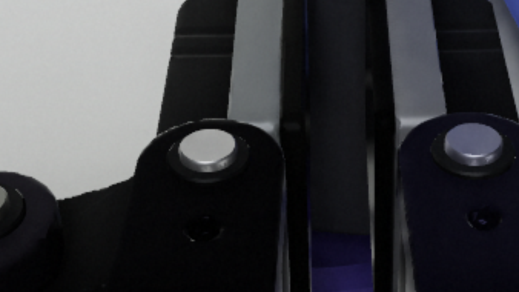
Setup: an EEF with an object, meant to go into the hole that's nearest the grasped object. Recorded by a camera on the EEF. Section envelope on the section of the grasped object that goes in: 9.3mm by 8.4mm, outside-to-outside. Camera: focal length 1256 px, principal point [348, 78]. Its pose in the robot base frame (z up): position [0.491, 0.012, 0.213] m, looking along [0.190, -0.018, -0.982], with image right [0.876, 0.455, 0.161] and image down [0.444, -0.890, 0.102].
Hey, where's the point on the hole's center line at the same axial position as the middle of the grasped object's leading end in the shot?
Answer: [346, 220]
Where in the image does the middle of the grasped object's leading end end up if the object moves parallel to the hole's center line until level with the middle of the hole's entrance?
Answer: [345, 235]
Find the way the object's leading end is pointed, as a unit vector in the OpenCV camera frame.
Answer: [0.02, 0.87, 0.50]
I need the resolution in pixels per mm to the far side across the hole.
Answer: 4.8
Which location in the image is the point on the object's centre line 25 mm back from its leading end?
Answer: [340, 41]
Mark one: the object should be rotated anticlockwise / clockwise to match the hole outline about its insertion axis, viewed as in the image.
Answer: anticlockwise
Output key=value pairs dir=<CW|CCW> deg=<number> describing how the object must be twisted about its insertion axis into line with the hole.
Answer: dir=CCW deg=19.6
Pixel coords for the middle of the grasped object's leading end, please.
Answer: [345, 215]
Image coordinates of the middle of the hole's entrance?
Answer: [346, 239]
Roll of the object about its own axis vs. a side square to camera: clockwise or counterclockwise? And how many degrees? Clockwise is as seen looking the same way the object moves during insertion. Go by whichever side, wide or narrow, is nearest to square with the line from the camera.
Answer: Clockwise, 10.1°
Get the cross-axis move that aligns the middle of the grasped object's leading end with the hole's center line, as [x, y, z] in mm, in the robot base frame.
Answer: [0.2, -0.4, 0.9]
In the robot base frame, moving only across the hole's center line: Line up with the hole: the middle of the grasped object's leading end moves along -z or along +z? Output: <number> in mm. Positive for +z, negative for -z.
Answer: 1
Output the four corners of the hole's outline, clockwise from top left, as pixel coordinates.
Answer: [296, 221], [381, 211], [398, 259], [309, 270]
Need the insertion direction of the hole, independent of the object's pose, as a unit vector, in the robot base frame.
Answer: [0.49, -0.78, -0.39]
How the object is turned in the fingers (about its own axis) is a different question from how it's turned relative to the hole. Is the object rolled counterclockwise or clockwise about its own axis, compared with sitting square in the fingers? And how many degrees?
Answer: Clockwise, 10.3°
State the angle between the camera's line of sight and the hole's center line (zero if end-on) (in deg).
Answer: 53.4°
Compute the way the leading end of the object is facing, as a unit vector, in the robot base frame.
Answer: [0.50, -0.77, -0.40]
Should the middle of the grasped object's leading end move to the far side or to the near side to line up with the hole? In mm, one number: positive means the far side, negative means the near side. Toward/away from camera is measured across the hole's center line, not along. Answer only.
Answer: -1
